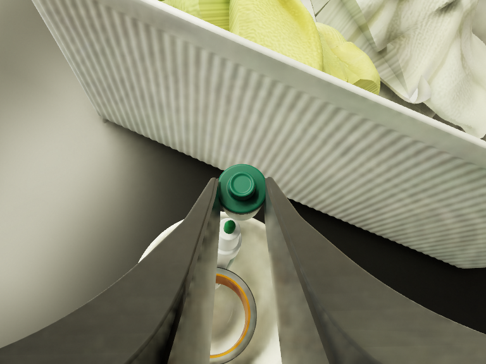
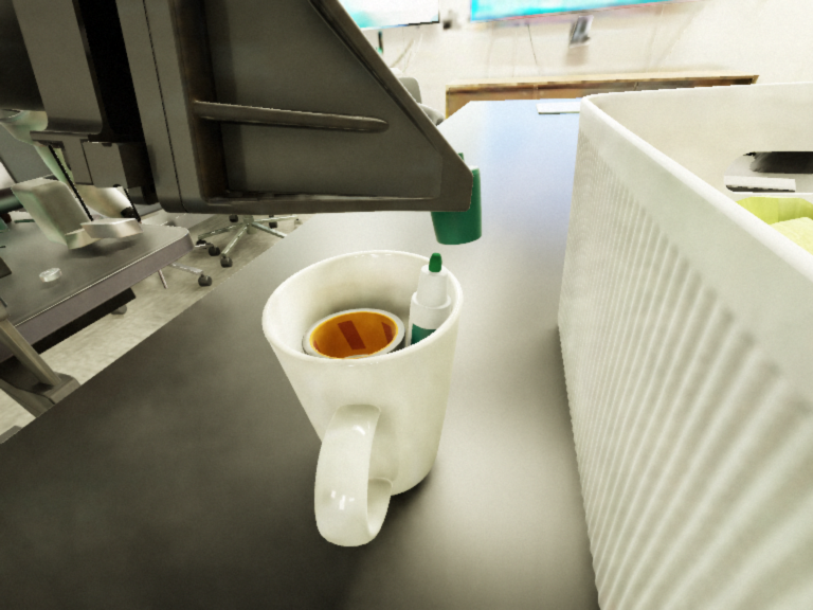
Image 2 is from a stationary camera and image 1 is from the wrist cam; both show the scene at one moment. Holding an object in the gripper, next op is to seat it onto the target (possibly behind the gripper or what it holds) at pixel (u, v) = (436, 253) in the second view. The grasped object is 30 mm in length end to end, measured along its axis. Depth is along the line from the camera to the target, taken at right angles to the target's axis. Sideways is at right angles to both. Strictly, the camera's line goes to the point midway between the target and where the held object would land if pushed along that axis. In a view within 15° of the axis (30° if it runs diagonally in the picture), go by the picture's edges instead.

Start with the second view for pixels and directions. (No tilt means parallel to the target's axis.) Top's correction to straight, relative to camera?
9° toward the camera.
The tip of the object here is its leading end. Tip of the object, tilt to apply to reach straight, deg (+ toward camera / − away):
-9°
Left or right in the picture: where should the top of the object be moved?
Right
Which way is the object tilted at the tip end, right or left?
Right
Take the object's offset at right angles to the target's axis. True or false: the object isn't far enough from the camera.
True
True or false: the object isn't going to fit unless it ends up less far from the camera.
False
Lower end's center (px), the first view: [241, 201]
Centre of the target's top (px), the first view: [231, 223]
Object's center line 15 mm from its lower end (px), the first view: [241, 193]
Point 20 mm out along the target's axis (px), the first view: [238, 211]
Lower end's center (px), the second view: [458, 238]
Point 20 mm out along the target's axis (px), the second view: [435, 204]
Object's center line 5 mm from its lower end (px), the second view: [457, 225]
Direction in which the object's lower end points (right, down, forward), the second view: [0.16, 0.89, 0.42]
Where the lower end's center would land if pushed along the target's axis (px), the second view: [458, 255]
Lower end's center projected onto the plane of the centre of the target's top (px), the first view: [238, 206]
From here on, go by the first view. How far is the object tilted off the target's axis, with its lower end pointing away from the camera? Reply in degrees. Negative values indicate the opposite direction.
9
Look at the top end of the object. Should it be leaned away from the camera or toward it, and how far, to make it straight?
Away from the camera, 9 degrees
